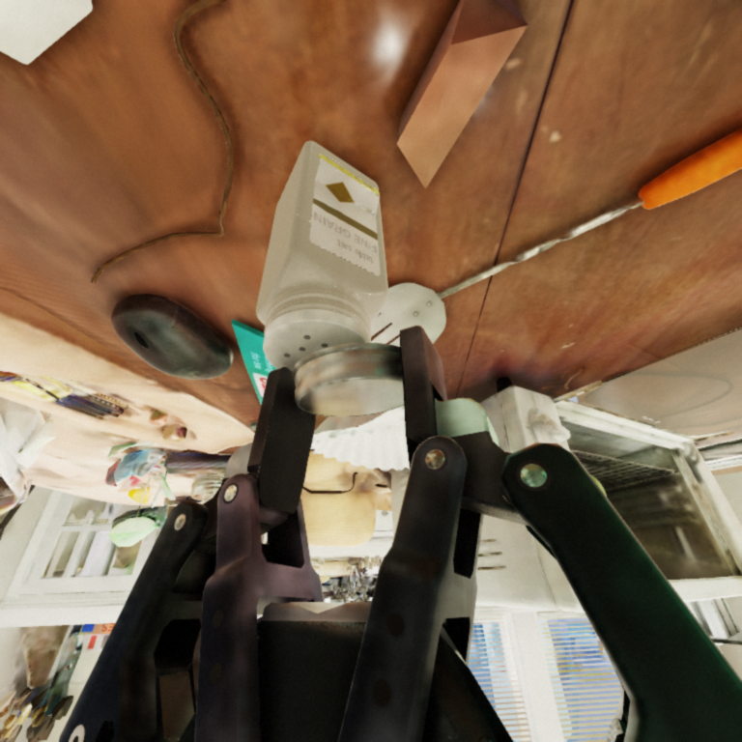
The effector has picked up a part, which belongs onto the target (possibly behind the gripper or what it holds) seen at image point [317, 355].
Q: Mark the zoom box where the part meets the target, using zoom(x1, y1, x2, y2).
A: zoom(170, 200, 470, 500)
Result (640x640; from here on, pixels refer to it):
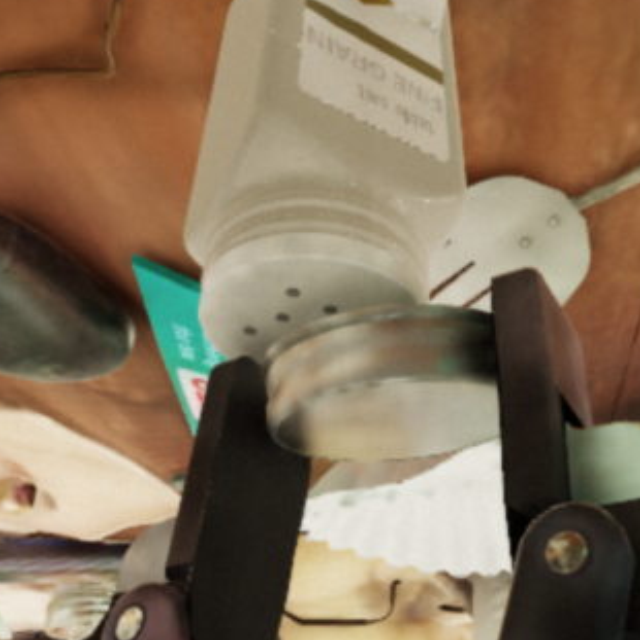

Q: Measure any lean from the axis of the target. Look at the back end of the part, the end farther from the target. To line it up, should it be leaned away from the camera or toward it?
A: Toward it

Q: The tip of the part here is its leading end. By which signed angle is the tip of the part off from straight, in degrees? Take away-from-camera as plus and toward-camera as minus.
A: -9°

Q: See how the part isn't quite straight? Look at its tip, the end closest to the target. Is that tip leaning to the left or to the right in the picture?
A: Left

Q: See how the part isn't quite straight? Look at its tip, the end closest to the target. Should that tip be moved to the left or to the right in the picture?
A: Right

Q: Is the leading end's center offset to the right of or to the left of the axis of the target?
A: right

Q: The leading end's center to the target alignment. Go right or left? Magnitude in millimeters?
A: left, 13.9 mm

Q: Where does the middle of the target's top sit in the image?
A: [315, 331]

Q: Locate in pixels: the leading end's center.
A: [397, 363]

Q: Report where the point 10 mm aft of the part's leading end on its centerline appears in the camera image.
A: [402, 420]

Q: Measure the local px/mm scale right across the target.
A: 5.9

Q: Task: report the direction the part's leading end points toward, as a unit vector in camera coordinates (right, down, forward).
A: [-0.10, -0.92, 0.38]

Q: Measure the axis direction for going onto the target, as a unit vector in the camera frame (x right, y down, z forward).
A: [-0.03, -0.85, 0.53]

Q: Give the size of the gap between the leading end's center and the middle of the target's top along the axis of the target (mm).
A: 6.8 mm

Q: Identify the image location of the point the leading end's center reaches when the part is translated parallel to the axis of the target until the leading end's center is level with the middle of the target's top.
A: [397, 330]
